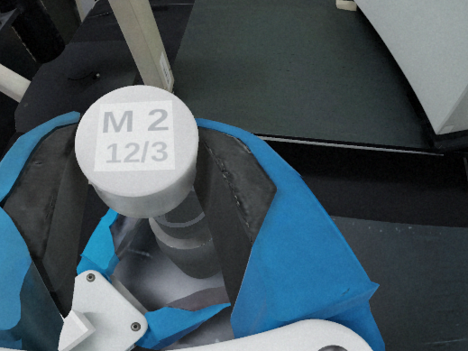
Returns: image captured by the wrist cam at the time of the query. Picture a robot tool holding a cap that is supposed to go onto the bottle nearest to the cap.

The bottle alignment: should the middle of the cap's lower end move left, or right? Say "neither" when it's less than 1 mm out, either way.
right
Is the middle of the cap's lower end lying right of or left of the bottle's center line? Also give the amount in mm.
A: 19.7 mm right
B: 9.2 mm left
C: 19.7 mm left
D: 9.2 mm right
B
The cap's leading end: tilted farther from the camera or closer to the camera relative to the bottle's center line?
farther
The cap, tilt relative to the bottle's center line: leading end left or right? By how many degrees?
6 deg left
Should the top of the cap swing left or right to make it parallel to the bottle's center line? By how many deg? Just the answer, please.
6 deg left
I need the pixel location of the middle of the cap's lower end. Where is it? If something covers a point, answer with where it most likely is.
(143, 166)
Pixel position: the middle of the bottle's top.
(179, 193)
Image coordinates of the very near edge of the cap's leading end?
(163, 214)
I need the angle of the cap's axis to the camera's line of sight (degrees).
22
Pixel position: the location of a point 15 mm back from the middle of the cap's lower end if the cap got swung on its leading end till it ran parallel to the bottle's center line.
(132, 146)
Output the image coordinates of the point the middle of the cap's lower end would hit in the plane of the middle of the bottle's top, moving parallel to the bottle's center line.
(161, 200)
